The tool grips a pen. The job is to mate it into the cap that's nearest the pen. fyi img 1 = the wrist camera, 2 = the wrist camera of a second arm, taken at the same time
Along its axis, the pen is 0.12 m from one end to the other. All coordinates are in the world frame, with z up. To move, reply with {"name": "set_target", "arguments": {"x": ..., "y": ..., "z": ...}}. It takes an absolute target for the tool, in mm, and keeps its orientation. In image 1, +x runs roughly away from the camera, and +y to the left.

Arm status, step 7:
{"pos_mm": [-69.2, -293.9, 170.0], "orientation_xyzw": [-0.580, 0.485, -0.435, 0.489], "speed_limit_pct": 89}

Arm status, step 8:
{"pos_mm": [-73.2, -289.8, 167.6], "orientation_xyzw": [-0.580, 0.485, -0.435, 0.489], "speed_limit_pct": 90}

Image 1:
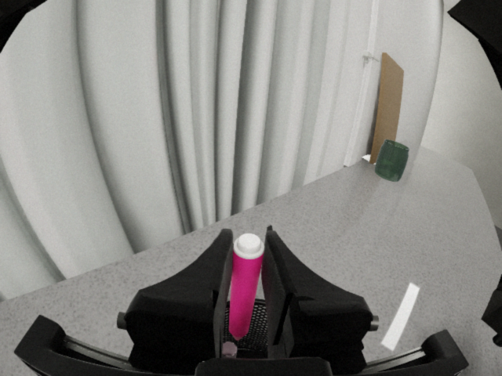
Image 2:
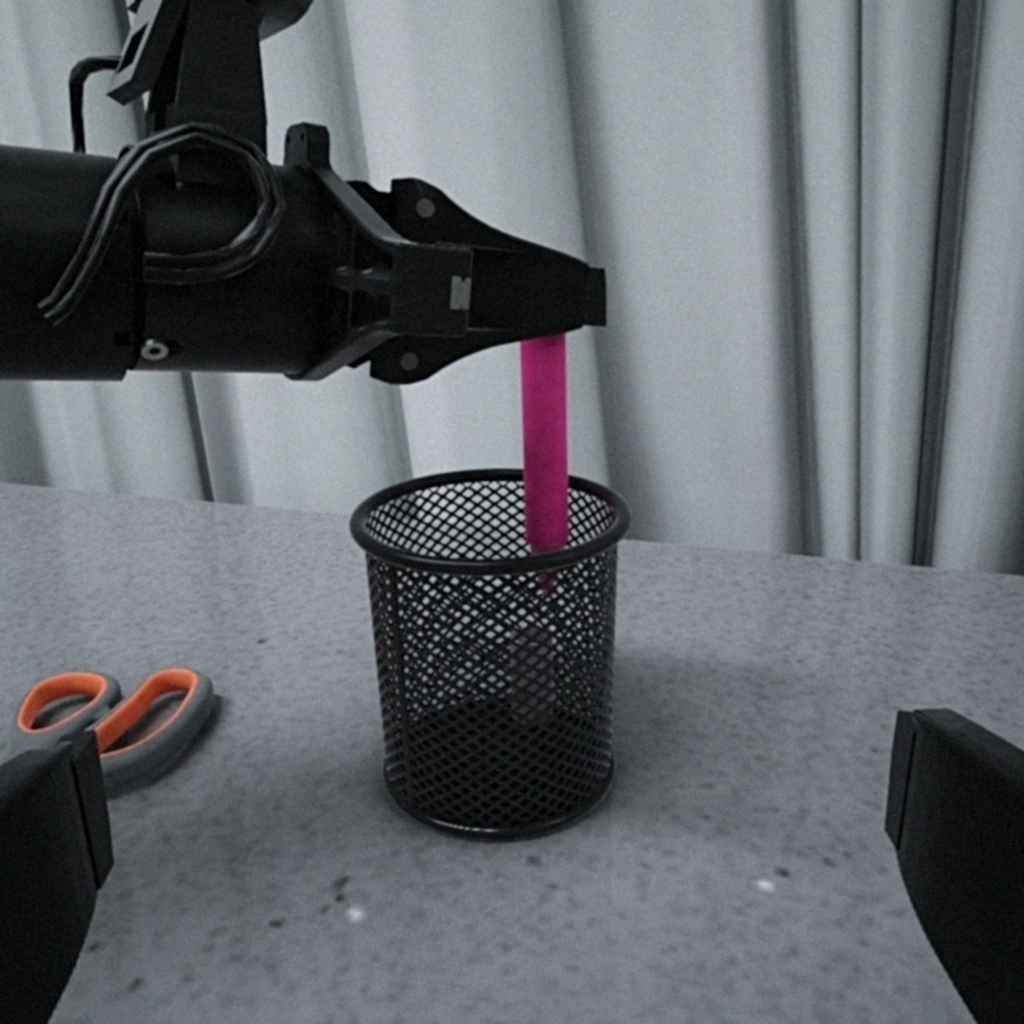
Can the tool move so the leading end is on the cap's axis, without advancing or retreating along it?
{"name": "set_target", "arguments": {"x": -77.7, "y": -283.3, "z": 167.6}}

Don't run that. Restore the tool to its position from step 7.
{"name": "set_target", "arguments": {"x": -69.2, "y": -293.9, "z": 170.0}}
